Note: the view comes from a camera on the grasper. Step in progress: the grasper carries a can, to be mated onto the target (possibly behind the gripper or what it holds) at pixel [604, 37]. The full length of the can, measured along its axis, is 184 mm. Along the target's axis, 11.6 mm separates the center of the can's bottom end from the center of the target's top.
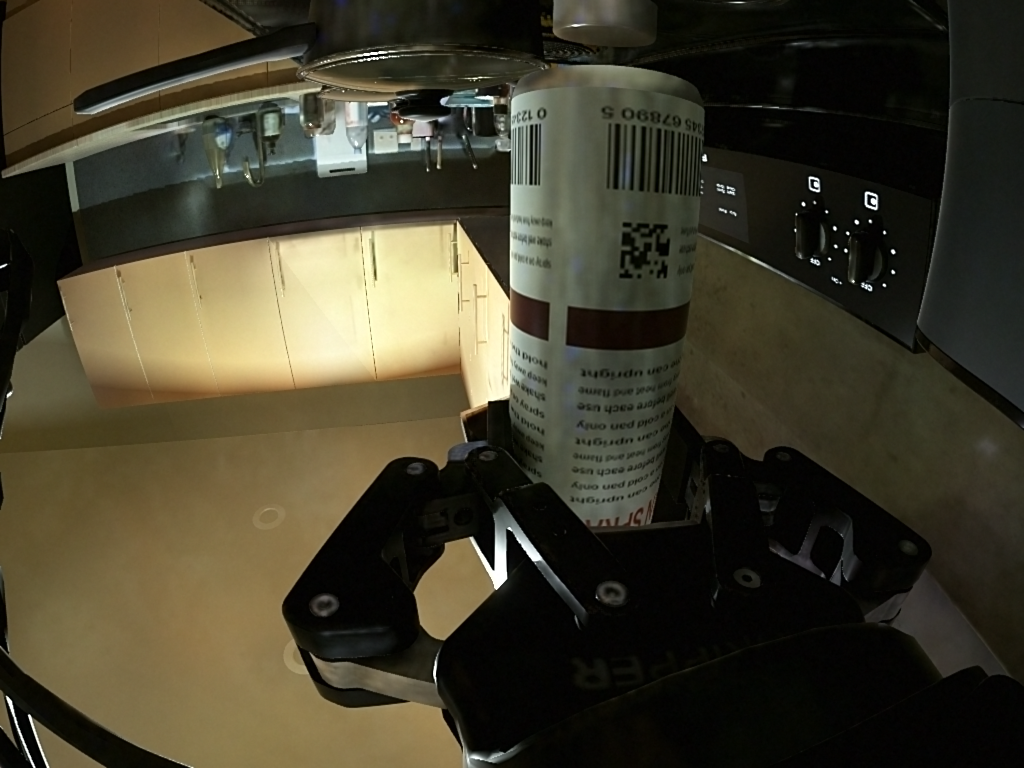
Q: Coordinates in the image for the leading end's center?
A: (608, 85)

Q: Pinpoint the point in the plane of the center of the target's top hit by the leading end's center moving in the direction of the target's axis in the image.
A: (609, 46)

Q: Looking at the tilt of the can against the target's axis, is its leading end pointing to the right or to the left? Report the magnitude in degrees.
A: left, 1.7°

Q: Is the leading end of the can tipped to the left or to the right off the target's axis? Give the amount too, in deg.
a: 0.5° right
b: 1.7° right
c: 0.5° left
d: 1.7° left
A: d

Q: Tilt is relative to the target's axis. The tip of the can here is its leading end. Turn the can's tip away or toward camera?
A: toward

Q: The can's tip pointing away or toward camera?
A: away

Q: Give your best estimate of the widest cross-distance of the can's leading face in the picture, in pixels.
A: 183 px

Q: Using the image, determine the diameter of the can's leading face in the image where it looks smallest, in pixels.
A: 36 px

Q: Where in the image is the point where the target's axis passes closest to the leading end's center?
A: (602, 79)

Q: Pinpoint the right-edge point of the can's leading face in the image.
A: (698, 93)

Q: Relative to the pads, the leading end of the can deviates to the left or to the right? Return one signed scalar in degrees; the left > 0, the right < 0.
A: 0.3

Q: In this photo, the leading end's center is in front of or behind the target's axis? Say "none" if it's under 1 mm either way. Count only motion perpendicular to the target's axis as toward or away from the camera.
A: behind

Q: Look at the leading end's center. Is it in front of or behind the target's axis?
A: behind
